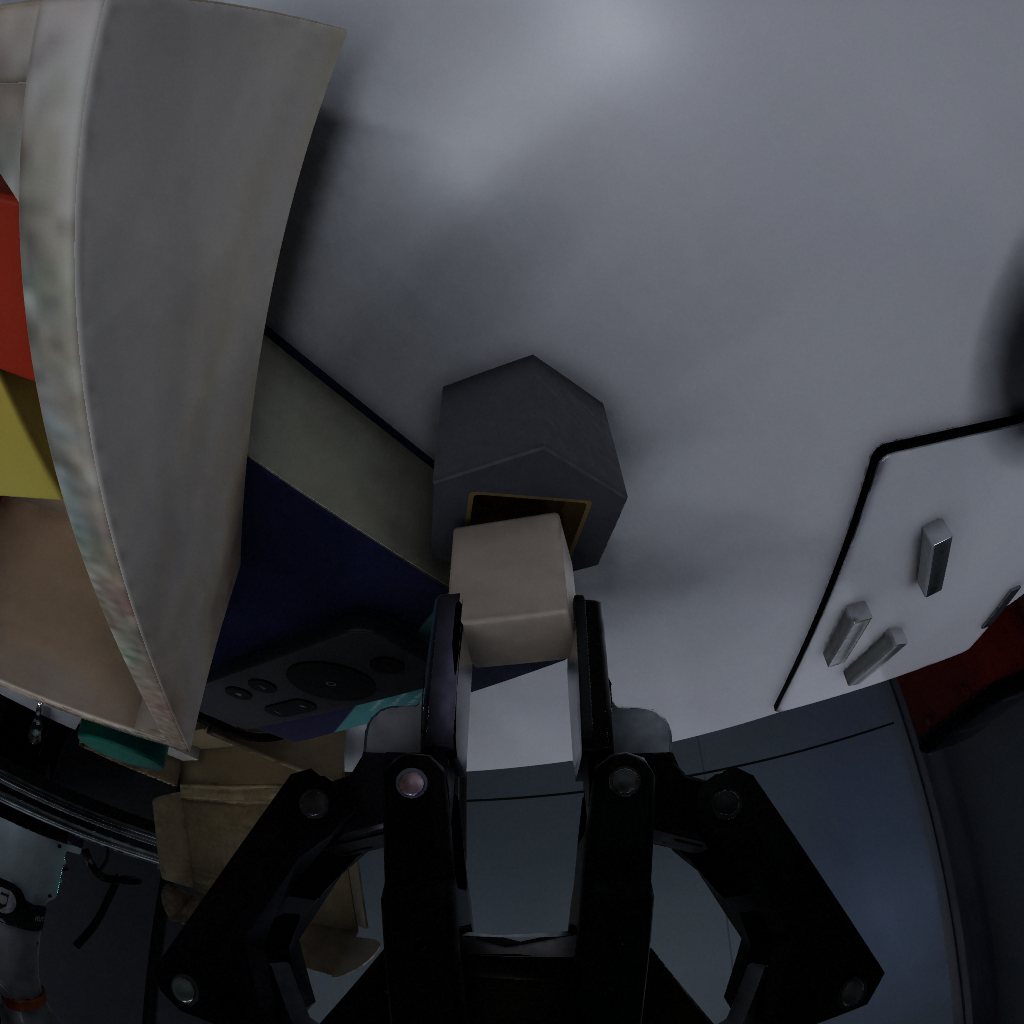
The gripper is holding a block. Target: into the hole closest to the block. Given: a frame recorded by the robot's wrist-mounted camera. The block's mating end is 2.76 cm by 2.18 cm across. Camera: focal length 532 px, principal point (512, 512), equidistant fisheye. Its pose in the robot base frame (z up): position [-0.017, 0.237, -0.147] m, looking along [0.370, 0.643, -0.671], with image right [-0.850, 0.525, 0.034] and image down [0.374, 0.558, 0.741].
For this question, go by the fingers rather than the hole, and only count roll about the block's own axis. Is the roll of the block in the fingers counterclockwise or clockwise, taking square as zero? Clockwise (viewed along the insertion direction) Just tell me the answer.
Counterclockwise
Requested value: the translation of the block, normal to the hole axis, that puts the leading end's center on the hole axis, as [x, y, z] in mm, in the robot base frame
[-3.0, -0.1, 0.0]
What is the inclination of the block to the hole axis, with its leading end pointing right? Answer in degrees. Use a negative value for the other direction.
3
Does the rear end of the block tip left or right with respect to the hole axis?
Left
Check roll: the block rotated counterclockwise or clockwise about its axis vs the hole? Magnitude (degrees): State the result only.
Counterclockwise, 23°
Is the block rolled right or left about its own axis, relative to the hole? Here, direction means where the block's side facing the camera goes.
Left
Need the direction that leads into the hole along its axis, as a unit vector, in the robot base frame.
[0.00, 0.00, -1.00]
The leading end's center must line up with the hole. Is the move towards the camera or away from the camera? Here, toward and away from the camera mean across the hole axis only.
Towards
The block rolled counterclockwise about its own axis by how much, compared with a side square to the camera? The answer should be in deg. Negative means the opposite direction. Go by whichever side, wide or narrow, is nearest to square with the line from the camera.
15
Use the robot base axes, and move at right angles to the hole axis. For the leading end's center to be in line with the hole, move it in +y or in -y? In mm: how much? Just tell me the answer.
-y, 0.1 mm
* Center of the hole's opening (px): (523, 528)
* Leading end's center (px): (515, 545)
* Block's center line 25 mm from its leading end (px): (513, 629)
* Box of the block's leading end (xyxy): [452, 509, 573, 576]
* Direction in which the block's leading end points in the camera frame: [0.02, -0.73, 0.68]
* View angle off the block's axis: 51°
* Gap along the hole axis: 4.3 mm
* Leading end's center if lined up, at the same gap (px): (524, 541)
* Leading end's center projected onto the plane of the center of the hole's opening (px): (514, 533)
